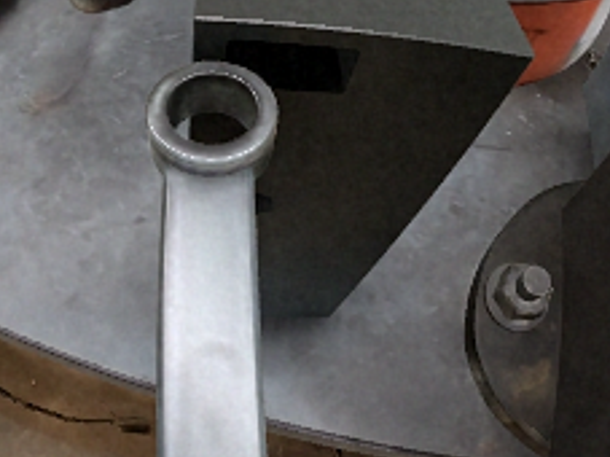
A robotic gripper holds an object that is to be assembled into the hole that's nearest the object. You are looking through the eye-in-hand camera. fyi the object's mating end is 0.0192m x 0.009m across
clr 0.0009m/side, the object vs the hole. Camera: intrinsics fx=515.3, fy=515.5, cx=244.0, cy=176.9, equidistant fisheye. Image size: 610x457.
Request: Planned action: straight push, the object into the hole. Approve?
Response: Not yet. Twist the object 3.1 deg clockwise, as seen from its tail end. Move the object 13 mm to the right. Then slide it straight in.
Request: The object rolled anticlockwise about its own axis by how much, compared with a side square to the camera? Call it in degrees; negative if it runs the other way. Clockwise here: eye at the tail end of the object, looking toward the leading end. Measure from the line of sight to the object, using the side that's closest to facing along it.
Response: 0.7
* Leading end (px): [212, 78]
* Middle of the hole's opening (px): [290, 68]
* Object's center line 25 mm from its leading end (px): [209, 216]
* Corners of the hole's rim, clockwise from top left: [227, 39], [361, 49], [344, 94], [222, 86]
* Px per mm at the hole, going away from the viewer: 4.3
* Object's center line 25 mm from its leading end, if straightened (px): [210, 217]
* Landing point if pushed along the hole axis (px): [212, 73]
